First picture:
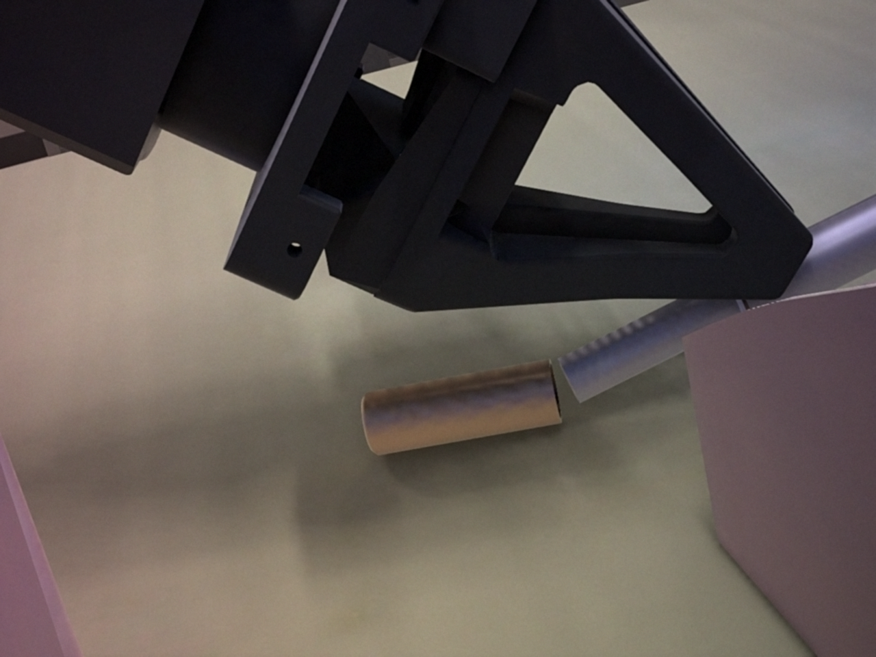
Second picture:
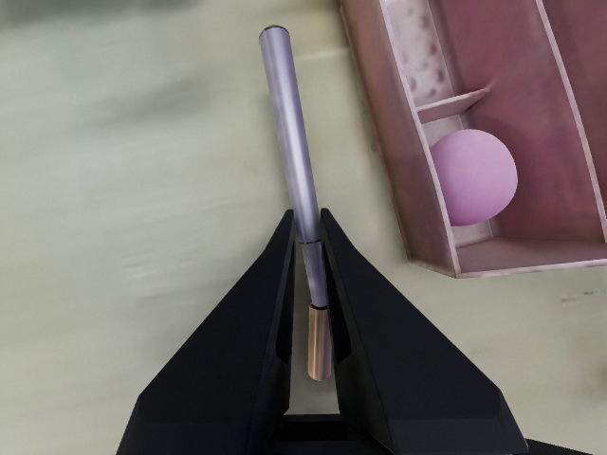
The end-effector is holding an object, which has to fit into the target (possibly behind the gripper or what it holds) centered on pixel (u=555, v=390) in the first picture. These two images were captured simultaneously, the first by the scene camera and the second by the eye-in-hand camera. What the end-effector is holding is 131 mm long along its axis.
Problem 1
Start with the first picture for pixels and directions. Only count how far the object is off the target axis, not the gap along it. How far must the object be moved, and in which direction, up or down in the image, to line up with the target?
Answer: 1.4 mm down
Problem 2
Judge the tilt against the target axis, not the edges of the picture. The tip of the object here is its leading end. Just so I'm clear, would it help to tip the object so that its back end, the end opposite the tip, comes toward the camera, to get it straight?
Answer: Yes
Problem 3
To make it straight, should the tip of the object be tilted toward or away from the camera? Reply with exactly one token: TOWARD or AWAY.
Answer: AWAY
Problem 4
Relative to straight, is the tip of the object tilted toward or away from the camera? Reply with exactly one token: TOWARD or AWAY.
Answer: TOWARD
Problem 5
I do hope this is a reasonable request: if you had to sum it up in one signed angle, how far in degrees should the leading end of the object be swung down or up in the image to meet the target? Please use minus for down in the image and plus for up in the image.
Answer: +16.1°
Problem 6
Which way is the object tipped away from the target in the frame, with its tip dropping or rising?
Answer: dropping
